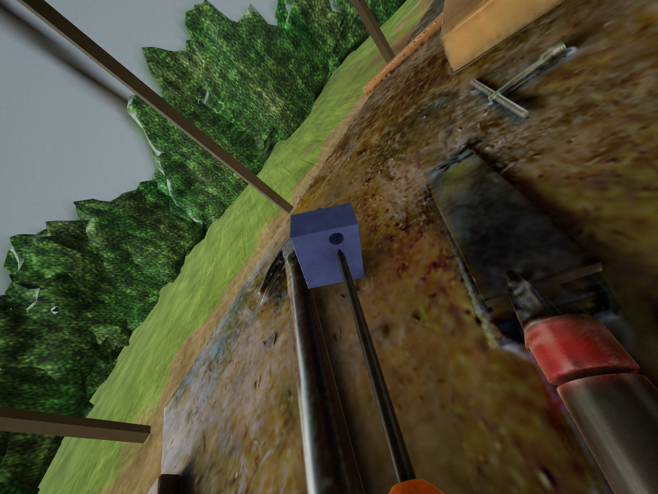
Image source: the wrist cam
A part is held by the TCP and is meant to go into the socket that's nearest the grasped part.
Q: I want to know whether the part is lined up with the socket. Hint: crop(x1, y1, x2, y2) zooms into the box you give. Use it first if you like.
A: crop(300, 200, 400, 300)
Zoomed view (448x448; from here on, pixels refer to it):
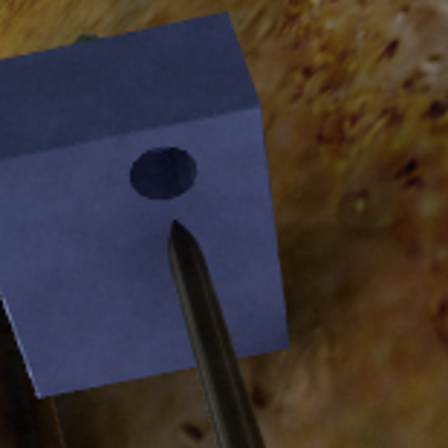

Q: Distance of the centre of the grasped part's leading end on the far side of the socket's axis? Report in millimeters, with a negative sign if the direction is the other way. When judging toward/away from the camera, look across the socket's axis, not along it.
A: 3.0

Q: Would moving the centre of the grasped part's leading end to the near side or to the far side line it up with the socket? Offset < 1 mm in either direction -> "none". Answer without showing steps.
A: Near side

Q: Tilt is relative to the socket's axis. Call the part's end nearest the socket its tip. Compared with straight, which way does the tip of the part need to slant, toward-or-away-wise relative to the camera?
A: Toward the camera

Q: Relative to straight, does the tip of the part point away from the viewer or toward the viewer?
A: away

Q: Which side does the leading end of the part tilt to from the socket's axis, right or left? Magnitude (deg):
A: 2° left
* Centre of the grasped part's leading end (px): [175, 222]
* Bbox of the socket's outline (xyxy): [129, 146, 197, 200]
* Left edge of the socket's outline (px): [130, 181]
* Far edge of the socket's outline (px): [169, 200]
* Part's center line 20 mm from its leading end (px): [196, 296]
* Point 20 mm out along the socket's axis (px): [180, 252]
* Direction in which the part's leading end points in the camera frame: [-0.12, -0.54, 0.83]
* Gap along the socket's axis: 9.2 mm
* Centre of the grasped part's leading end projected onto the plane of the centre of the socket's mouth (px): [167, 187]
